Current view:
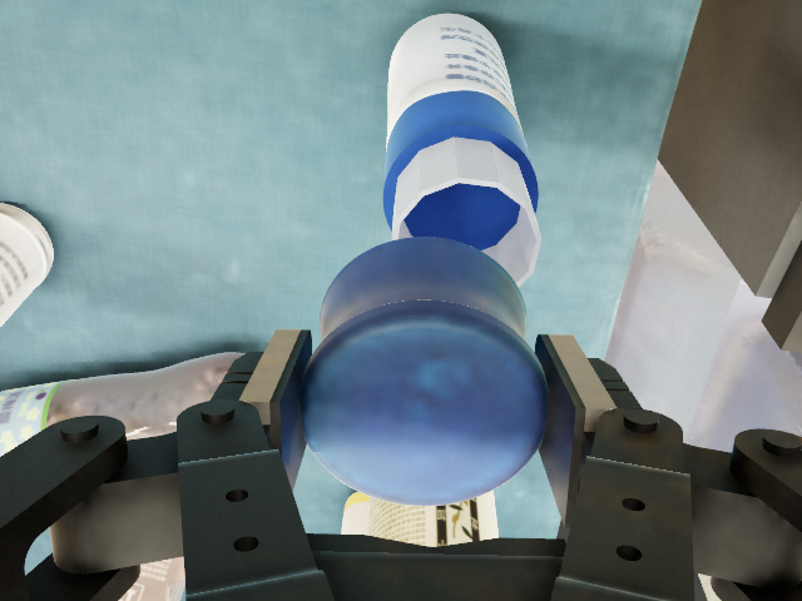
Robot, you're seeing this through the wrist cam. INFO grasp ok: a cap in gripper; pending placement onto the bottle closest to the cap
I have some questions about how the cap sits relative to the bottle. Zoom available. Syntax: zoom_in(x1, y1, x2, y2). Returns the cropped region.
zoom_in(240, 140, 590, 490)
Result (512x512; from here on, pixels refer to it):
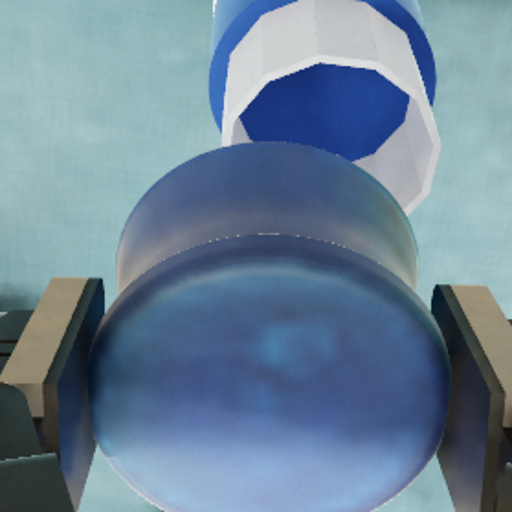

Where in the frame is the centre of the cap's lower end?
[267, 274]

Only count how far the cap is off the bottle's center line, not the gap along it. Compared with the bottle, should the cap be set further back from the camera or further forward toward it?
Further forward

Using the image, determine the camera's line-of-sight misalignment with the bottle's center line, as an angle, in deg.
28.7°

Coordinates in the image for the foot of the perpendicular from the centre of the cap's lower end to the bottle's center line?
[340, 263]

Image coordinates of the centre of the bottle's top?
[329, 157]

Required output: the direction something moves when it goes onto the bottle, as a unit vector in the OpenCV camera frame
[0.02, -0.54, 0.84]

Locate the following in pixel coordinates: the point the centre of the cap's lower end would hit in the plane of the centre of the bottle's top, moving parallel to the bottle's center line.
[266, 167]

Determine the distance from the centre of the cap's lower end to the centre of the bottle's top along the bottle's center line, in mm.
34.1 mm

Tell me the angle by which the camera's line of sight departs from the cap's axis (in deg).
34.1°

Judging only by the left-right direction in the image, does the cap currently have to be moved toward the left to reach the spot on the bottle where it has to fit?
No

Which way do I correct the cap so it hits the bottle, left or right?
right

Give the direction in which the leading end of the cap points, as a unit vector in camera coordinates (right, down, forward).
[0.02, -0.53, 0.85]

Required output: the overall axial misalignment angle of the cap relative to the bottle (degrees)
0.6°
